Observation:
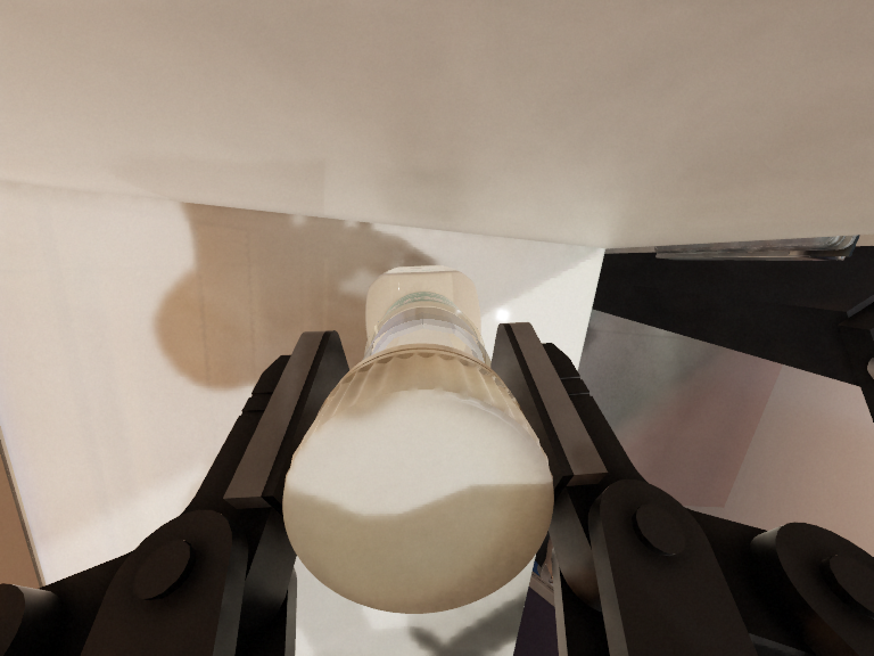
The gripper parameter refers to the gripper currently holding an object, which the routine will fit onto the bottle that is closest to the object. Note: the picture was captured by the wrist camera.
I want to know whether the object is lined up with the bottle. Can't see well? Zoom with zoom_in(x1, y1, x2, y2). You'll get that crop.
zoom_in(260, 250, 600, 590)
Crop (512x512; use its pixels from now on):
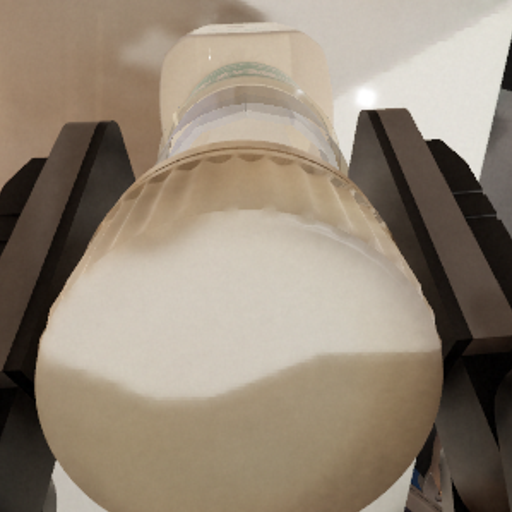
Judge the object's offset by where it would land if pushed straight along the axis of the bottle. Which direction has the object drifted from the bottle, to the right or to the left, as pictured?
It has drifted to the left.
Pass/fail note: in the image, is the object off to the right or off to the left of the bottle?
Off to the left
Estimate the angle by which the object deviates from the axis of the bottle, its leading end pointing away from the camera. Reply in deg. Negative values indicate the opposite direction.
1
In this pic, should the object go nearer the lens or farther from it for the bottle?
Nearer
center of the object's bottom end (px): (245, 281)
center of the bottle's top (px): (252, 202)
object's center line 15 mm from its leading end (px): (244, 367)
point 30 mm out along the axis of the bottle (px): (259, 310)
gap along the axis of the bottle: 21.8 mm
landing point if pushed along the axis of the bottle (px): (244, 210)
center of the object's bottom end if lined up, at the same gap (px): (256, 270)
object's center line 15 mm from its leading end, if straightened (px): (246, 368)
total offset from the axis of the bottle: 2.3 mm
